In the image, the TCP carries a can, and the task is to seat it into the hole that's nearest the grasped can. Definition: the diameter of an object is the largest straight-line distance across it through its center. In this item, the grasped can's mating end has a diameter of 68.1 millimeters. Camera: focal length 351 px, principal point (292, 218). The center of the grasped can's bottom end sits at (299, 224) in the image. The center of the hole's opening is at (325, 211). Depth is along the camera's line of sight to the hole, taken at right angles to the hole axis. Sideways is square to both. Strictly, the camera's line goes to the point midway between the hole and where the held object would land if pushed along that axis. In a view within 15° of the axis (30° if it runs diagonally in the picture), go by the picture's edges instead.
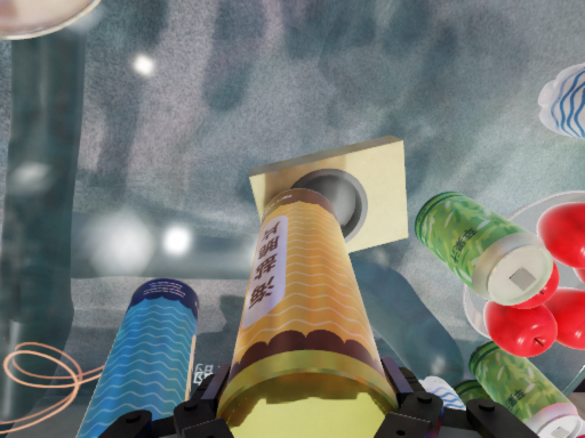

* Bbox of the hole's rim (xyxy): [287, 175, 361, 245]
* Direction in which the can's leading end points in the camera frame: [0.00, -0.39, 0.92]
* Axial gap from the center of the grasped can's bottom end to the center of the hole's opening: 10 mm
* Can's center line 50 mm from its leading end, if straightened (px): (312, 251)
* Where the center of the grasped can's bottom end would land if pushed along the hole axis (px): (297, 219)
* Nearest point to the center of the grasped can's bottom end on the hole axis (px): (328, 216)
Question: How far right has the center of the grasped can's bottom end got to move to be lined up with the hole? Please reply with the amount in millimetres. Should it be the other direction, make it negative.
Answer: 26
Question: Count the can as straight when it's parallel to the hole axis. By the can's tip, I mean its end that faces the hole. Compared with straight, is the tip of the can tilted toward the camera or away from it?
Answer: The tip is tilted 6° away from the camera.
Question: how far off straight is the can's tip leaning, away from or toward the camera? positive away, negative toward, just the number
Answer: +6°
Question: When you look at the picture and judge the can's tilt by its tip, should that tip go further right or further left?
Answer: The tip should go further left.
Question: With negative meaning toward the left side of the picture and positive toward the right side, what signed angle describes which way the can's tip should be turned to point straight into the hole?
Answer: -8°
